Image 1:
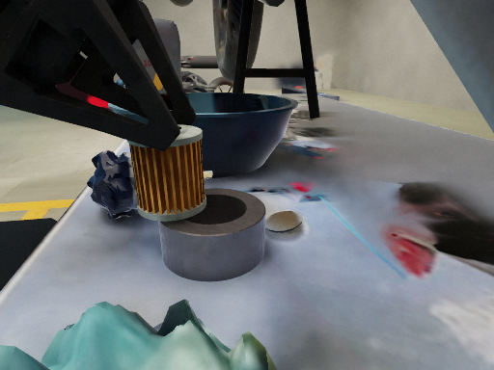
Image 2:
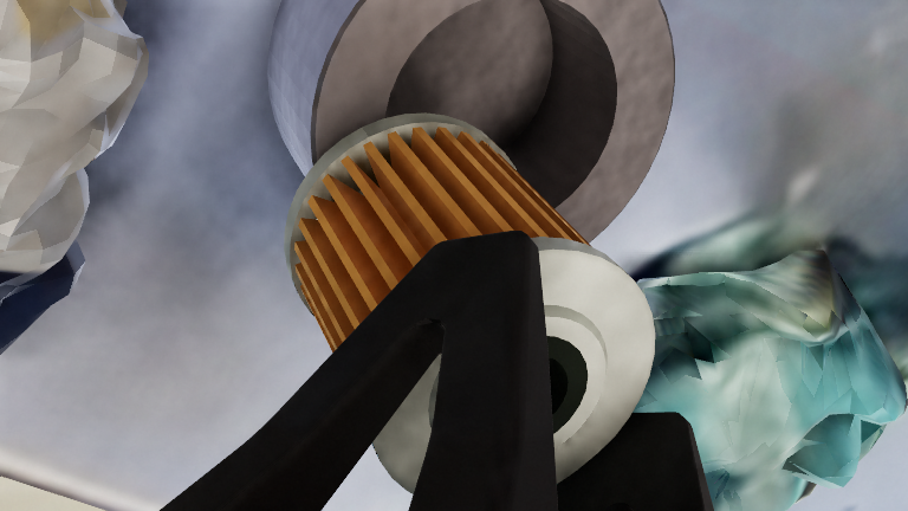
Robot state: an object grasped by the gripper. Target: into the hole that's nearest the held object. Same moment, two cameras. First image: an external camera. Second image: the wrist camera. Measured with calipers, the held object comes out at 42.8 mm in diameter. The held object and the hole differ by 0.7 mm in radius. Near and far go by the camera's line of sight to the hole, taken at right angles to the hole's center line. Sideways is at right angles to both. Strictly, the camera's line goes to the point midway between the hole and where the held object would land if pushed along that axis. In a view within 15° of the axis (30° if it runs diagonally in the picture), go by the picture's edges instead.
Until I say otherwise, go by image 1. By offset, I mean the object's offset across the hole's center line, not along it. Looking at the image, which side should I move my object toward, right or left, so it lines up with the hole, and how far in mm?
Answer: Right, 25.2 mm
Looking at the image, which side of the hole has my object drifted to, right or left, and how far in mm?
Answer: Left, 25.2 mm
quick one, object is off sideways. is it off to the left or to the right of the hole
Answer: to the left
